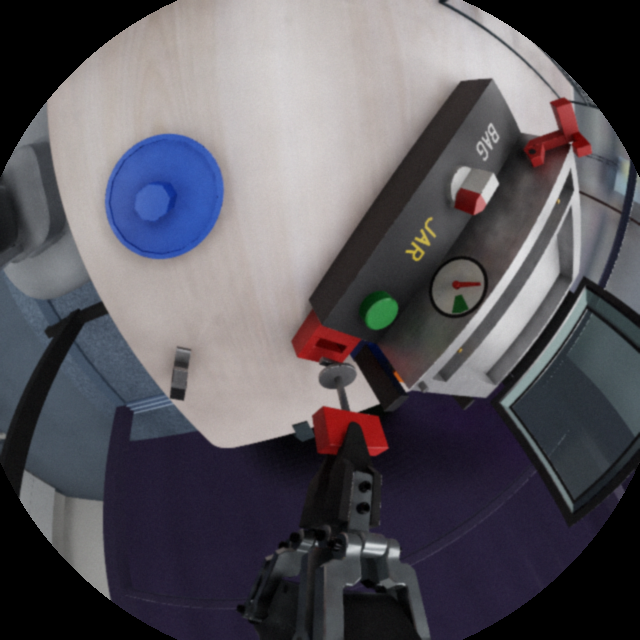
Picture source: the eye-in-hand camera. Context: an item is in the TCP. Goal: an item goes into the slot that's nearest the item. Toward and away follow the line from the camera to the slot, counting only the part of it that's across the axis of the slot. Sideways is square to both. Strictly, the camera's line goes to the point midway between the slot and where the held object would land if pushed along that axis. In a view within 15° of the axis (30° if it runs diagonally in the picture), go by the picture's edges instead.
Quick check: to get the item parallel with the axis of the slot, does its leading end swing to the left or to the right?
Left
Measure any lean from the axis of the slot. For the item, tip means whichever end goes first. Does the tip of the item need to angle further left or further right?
Further left
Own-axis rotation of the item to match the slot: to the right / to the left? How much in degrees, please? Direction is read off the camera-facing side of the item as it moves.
1° right
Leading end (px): (333, 361)
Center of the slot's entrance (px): (331, 346)
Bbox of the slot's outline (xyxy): [314, 338, 347, 353]
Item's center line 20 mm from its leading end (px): (339, 384)
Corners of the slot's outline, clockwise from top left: (320, 338), (347, 346), (341, 353), (314, 346)
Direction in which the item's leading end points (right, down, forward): [-0.14, -0.62, 0.77]
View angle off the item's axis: 50°
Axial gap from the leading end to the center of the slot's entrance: 14.7 mm
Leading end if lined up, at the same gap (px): (338, 359)
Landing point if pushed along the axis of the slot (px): (327, 348)
